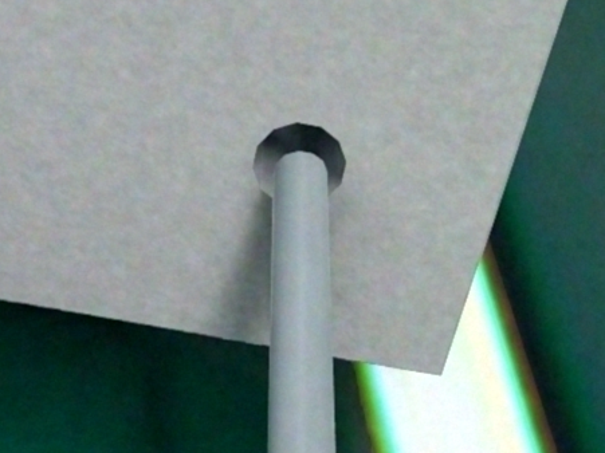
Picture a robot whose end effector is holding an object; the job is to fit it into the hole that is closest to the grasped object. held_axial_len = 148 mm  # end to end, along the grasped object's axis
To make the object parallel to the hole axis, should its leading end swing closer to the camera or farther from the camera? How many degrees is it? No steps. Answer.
Farther, 11.3°
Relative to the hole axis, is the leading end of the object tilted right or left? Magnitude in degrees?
Right, 0.5°
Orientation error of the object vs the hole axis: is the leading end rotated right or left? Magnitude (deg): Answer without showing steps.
Right, 0.5°
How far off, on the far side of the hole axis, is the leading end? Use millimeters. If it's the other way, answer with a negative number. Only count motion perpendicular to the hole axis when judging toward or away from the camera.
0.1
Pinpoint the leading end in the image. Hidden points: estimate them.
(300, 172)
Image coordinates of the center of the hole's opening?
(299, 165)
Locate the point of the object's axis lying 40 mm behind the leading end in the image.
(301, 402)
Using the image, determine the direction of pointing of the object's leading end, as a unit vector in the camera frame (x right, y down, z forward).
[0.04, -0.69, 0.73]
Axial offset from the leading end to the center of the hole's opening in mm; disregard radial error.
2.1 mm
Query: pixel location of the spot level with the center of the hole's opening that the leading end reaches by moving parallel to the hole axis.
(299, 165)
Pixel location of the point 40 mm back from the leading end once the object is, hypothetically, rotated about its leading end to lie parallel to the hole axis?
(303, 346)
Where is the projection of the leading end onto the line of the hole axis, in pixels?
(299, 172)
